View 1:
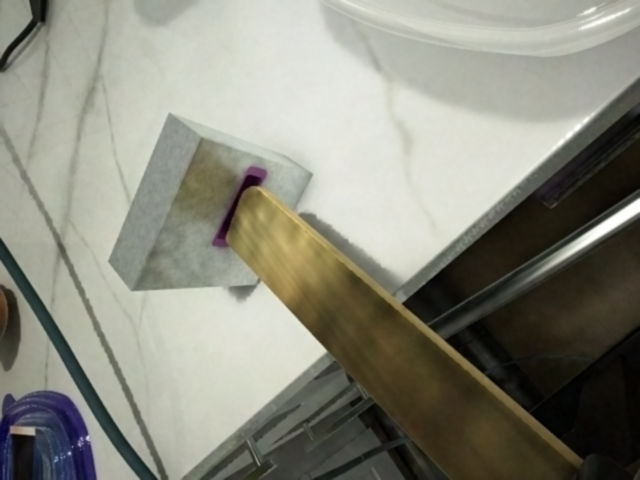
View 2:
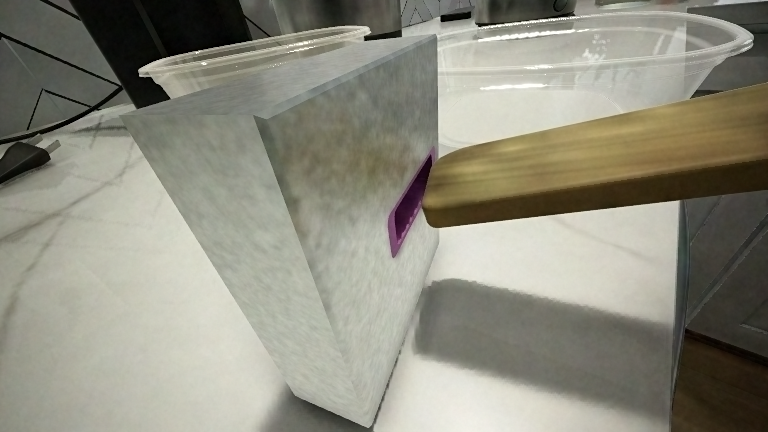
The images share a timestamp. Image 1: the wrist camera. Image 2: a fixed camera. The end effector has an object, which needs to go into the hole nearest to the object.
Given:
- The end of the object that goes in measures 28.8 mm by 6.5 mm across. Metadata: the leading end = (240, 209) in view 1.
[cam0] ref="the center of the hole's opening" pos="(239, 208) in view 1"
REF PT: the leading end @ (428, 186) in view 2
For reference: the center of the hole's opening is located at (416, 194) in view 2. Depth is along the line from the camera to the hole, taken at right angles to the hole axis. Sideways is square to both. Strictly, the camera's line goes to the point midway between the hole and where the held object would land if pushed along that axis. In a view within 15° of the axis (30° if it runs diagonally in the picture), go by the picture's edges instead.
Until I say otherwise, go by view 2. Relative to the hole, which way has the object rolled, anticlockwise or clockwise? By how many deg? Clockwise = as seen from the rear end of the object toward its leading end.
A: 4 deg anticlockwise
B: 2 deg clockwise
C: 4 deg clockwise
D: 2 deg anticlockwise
D
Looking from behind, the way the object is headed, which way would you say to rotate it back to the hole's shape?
Clockwise.
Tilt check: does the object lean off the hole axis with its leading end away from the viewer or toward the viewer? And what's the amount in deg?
6 deg away
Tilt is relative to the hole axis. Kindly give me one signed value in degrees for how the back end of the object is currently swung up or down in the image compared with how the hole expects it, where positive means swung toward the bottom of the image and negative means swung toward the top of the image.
-14°
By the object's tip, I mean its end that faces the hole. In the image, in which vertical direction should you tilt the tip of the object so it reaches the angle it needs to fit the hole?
Up
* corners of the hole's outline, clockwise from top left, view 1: (247, 173), (262, 178), (232, 240), (216, 238)
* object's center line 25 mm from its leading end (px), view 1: (267, 236)
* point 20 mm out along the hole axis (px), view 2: (497, 202)
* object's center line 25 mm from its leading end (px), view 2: (537, 168)
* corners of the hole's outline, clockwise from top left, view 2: (431, 152), (432, 181), (397, 247), (393, 213)
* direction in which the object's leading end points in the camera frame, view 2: [-0.87, 0.10, 0.48]
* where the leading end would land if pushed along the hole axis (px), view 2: (417, 185)
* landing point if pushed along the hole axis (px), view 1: (236, 206)
